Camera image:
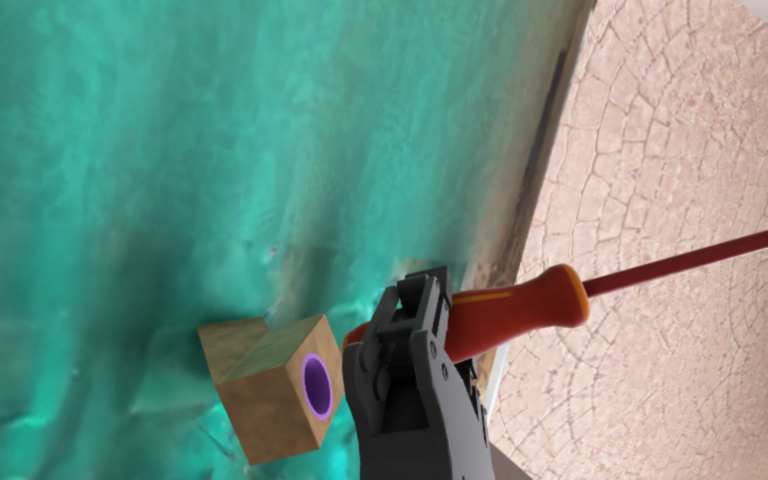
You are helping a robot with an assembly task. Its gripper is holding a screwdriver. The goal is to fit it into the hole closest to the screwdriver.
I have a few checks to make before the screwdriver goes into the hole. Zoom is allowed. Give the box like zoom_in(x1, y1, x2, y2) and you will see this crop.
zoom_in(130, 60, 550, 480)
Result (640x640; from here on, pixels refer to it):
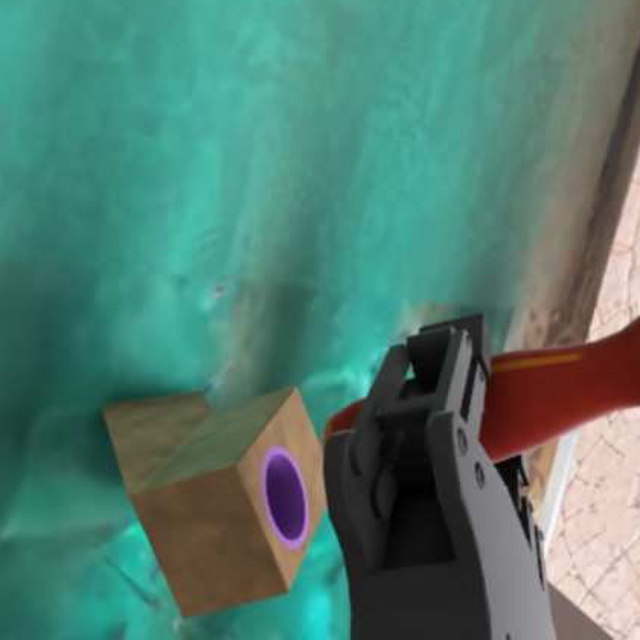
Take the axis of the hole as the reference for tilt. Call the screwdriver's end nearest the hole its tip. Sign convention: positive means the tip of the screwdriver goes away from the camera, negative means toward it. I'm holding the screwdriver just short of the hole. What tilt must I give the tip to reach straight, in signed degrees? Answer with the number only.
1.5
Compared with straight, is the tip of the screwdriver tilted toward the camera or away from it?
The tip is tilted 1.5° toward the camera.
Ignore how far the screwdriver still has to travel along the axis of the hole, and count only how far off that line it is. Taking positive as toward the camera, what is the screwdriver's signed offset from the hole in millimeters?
+16.7 mm
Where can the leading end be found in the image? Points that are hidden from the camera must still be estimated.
(327, 453)
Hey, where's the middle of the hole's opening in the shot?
(286, 496)
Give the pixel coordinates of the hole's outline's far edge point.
(302, 490)
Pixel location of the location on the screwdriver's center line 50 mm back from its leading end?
(498, 405)
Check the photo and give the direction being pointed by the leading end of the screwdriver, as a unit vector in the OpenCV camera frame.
[-0.93, 0.31, 0.18]
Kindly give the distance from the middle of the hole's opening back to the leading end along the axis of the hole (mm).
22.8 mm
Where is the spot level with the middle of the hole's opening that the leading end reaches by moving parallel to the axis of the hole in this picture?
(256, 474)
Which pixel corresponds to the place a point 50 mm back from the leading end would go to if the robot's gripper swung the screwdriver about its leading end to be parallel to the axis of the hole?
(498, 405)
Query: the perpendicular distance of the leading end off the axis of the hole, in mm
18.8 mm
